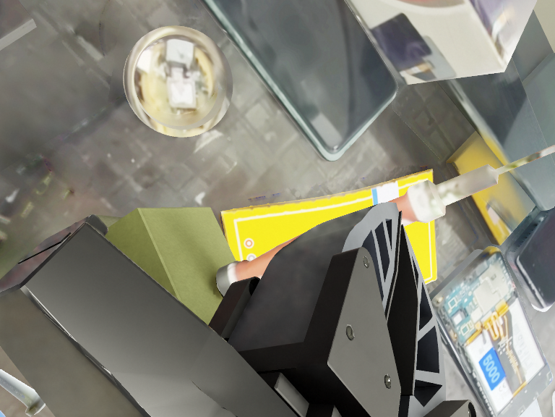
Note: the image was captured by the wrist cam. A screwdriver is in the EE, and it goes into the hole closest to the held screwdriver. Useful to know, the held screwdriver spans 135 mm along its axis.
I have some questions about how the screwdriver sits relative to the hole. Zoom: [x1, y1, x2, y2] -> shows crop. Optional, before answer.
[170, 230, 280, 340]
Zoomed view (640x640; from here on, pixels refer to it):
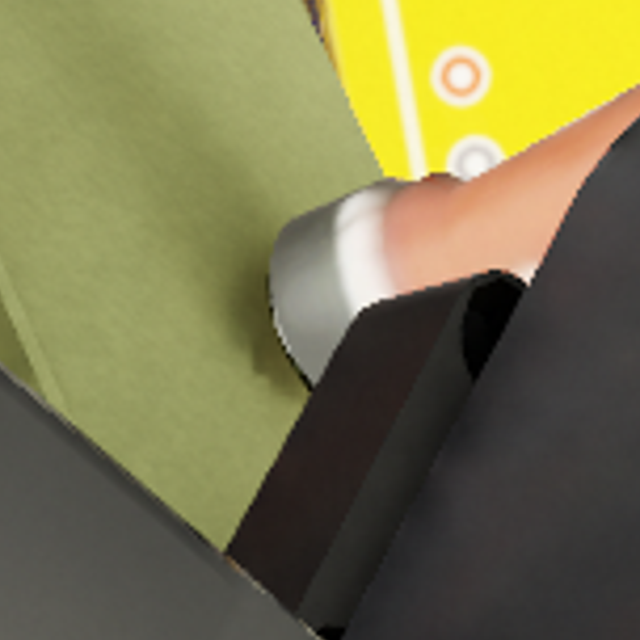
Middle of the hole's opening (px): (334, 333)
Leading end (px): (307, 321)
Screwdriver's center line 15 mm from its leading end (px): (468, 256)
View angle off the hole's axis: 60°
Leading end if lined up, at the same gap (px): (355, 321)
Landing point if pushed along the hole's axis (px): (286, 333)
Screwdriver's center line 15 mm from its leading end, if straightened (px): (466, 234)
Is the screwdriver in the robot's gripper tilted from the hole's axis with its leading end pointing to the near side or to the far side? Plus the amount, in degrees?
5° to the far side
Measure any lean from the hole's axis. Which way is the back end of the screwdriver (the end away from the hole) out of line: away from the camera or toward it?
Toward it
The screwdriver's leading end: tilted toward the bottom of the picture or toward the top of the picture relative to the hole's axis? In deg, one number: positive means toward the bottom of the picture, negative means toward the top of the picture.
-6
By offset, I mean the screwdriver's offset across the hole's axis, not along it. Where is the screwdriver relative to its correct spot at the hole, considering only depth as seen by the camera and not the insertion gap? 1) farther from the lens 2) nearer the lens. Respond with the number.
2
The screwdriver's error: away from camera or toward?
Toward the camera.
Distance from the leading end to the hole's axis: 6.5 mm
